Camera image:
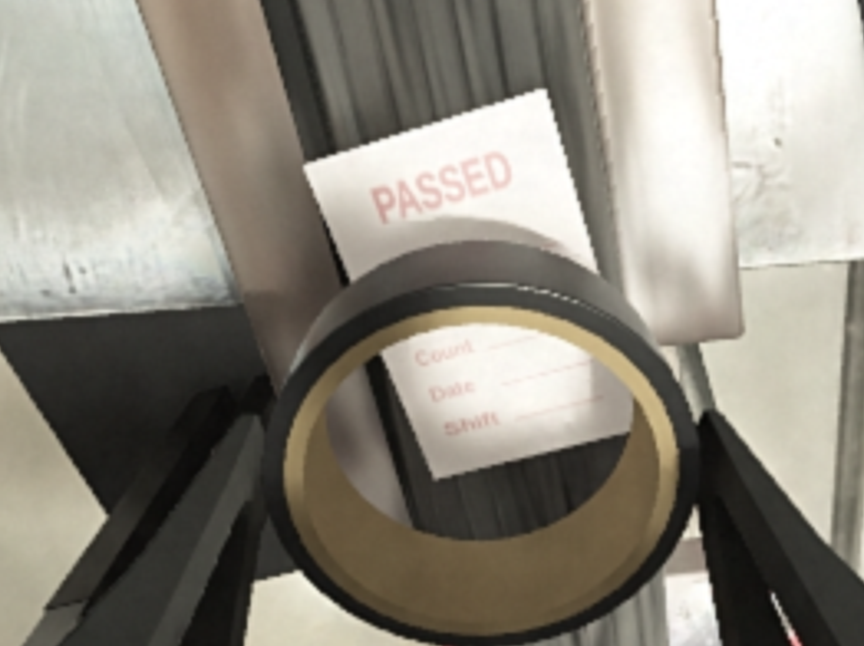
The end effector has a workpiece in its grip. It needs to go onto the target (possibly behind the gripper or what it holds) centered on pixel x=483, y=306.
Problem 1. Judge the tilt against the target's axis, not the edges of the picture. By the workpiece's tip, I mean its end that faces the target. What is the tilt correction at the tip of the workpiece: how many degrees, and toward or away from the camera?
2° toward the camera

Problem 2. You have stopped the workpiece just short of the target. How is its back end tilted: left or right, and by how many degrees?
Right, 3°

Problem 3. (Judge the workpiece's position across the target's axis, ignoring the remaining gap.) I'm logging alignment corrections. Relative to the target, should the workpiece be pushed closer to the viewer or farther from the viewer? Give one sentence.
It should be pushed closer to the viewer.

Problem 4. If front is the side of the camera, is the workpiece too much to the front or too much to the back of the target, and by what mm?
Too much to the back, 18 mm.
